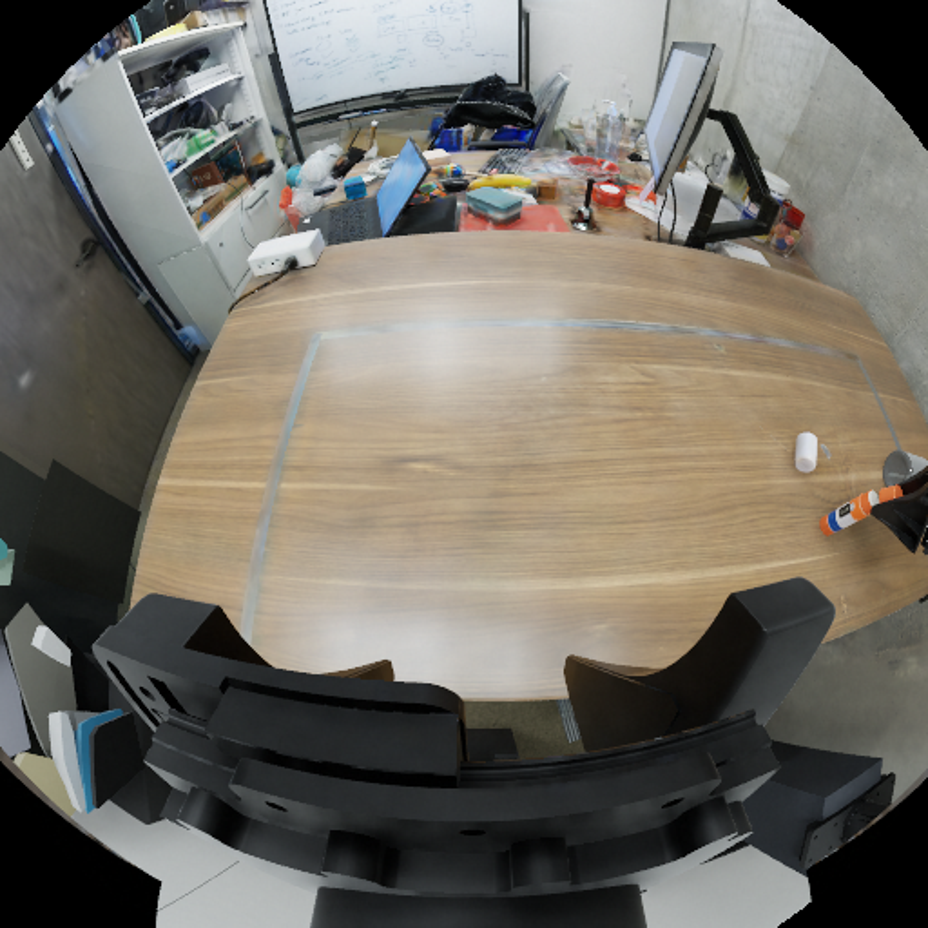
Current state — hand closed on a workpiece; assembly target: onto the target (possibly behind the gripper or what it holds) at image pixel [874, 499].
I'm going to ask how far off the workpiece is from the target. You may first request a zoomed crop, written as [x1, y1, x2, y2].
[738, 400, 928, 590]
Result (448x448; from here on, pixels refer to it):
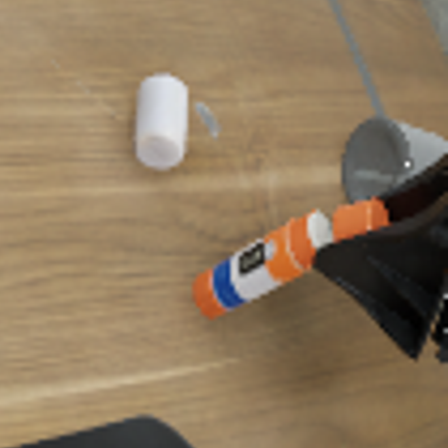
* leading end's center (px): (344, 234)
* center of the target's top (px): (323, 232)
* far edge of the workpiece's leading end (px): (354, 228)
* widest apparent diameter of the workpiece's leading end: 56 px
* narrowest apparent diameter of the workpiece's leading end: 22 px
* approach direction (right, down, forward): [0.06, 0.44, 0.90]
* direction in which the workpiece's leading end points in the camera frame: [0.01, 0.23, 0.97]

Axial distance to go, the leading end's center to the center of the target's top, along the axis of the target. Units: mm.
Hard to tell from this far: probably 6 to 61 mm. A closer look would settle it.
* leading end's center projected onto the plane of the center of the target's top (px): (328, 244)
